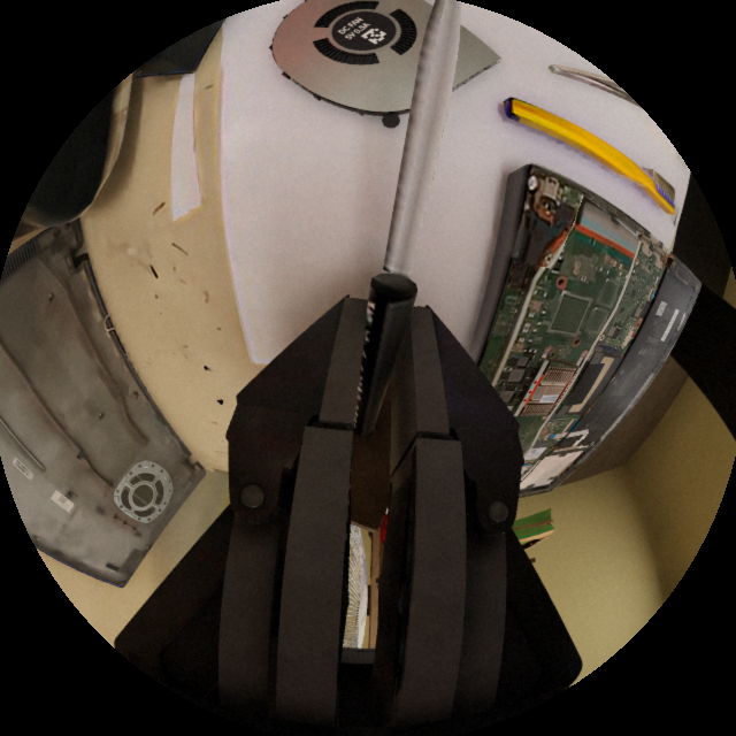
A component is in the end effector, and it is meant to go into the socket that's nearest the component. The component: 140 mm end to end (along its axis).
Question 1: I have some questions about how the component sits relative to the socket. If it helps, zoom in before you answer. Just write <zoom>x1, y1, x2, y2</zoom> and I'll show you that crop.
<zoom>290, 350, 410, 470</zoom>
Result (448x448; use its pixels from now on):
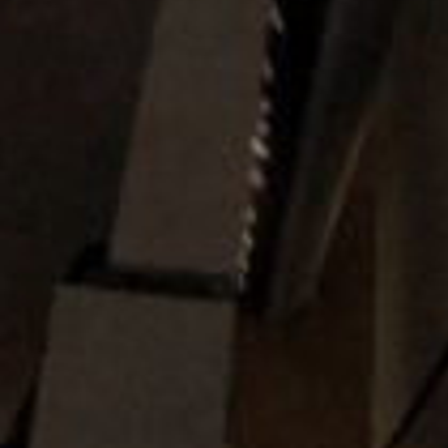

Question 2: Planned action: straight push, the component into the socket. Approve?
Yes. It's lined up and straight, so push it straight in.
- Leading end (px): (270, 278)
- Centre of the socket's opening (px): (272, 278)
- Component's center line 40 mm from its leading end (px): (316, 64)
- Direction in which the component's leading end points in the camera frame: [-0.11, 0.62, 0.78]
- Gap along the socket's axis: 1 mm
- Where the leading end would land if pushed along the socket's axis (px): (269, 280)
